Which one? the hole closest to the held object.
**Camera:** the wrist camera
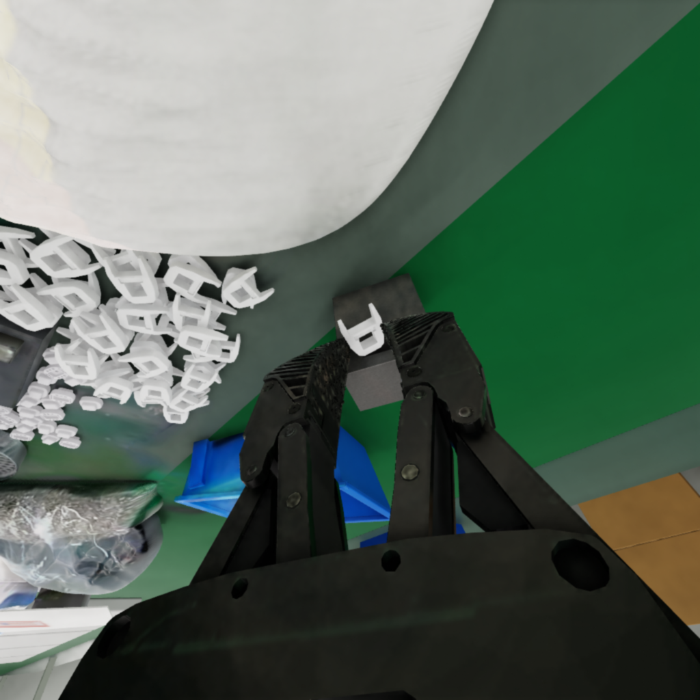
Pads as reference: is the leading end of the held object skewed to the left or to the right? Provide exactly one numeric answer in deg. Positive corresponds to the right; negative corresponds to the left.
-3
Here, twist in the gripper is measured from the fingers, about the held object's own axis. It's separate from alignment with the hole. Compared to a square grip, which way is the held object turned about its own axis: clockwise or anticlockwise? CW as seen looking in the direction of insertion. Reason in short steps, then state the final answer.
Across its leading end, its midline runs from (360, 354) to (381, 342)
Square in the fingers, that would run from (359, 351) to (382, 345)
So it's rolled about 15° anticlockwise
So: Anticlockwise
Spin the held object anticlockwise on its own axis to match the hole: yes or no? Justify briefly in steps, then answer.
Across its leading end, its midline runs from (360, 354) to (381, 342)
Matched to the hole, that would run from (359, 351) to (382, 344)
So it's rolled about 15° anticlockwise
So: No
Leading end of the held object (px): (370, 348)
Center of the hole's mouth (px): (379, 346)
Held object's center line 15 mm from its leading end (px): (364, 332)
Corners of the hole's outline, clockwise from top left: (358, 347), (397, 335), (401, 346), (360, 358)
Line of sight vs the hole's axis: 44 degrees
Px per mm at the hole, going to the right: 1.7
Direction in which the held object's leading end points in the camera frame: [0.30, 0.59, 0.75]
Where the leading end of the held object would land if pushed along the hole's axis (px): (371, 349)
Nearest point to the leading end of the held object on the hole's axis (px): (378, 345)
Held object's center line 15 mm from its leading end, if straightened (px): (363, 331)
